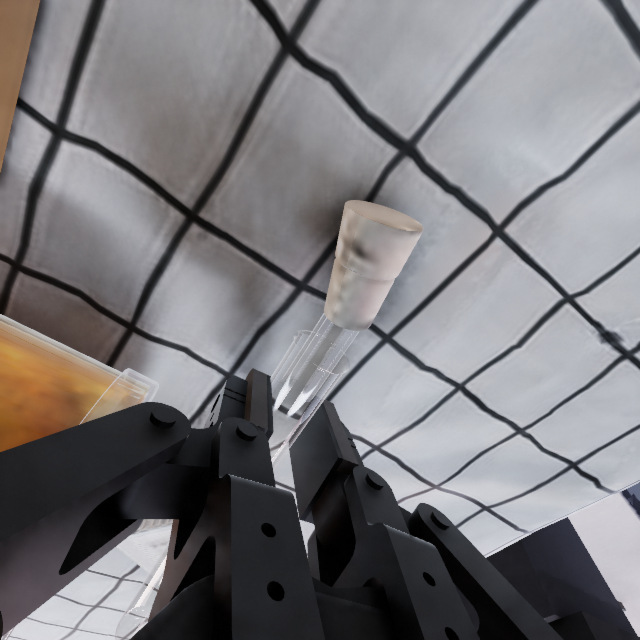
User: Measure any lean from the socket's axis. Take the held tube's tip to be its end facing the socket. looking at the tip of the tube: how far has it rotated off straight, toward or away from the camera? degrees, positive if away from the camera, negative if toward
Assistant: +9°
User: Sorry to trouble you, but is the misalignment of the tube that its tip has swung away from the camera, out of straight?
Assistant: Yes
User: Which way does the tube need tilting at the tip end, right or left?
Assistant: Left
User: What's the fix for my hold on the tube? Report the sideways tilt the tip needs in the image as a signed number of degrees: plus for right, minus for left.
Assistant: -13°
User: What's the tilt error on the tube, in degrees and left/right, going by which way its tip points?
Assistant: 13° right
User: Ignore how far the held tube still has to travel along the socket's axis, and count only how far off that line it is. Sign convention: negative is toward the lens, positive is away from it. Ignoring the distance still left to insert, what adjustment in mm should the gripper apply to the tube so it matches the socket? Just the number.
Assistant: -1.6
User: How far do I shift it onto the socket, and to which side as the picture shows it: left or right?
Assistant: 0.8 mm to the right
